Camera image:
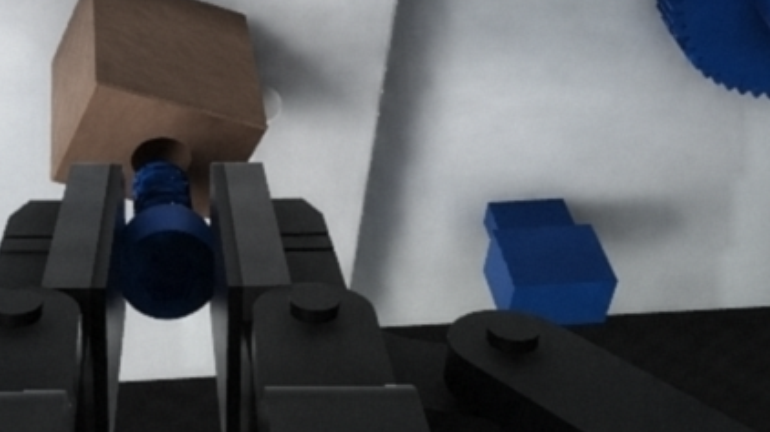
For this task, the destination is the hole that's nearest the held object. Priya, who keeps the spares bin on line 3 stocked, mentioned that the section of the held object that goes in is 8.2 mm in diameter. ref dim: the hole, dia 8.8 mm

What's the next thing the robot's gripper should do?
Tilt the held object's rear end 19° to the far side, pivoting on its leading end. Shift the held object 0.16 cm to the near side. Then guide it straight in.
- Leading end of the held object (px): (160, 185)
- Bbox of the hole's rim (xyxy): [130, 137, 190, 182]
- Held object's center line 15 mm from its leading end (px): (164, 230)
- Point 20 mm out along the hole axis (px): (169, 258)
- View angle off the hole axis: 42°
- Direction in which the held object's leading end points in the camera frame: [-0.11, -0.34, 0.93]
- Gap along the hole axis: 0.38 cm
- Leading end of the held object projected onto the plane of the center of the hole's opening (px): (159, 168)
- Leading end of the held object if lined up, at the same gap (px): (162, 177)
